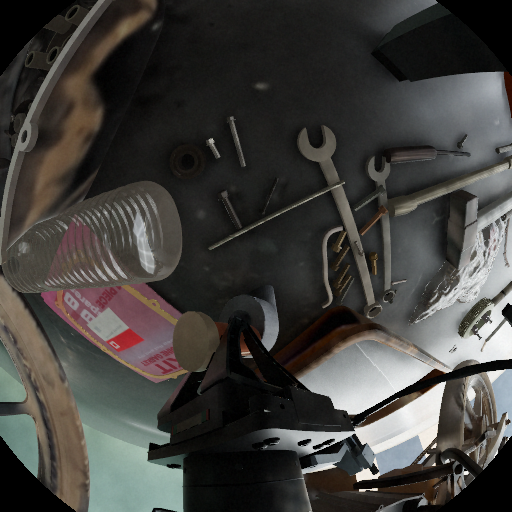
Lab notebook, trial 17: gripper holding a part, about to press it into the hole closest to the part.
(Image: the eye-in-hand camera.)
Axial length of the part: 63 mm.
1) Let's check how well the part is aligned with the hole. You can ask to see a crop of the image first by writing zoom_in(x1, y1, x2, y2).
zoom_in(150, 270, 330, 450)
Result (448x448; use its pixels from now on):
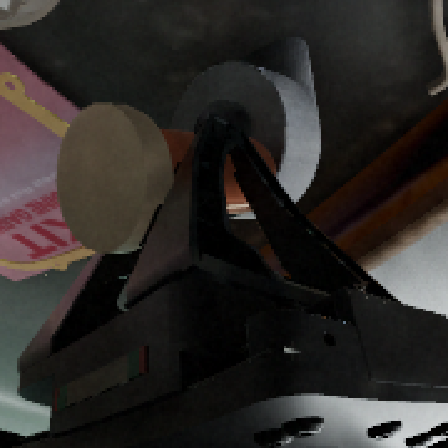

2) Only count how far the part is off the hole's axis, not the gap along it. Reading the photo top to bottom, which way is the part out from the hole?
Toward the bottom

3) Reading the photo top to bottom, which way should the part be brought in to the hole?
Toward the top

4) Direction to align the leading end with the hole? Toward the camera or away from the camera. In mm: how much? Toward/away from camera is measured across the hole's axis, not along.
Away, 18 mm

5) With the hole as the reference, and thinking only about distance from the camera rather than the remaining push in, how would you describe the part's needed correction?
Further from the camera

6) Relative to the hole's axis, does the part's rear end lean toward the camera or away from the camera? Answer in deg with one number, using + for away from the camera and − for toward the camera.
-3

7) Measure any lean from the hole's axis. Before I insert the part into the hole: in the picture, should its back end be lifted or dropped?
Lifted

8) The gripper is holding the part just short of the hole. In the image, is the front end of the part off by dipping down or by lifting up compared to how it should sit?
up
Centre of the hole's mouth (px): (221, 138)
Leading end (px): (247, 174)
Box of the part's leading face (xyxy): [219, 138, 277, 211]
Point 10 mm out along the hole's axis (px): (201, 135)
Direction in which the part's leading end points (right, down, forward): [0.59, 0.30, 0.75]
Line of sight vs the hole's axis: 44°
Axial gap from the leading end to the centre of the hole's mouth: 4 mm
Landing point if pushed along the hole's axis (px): (254, 175)
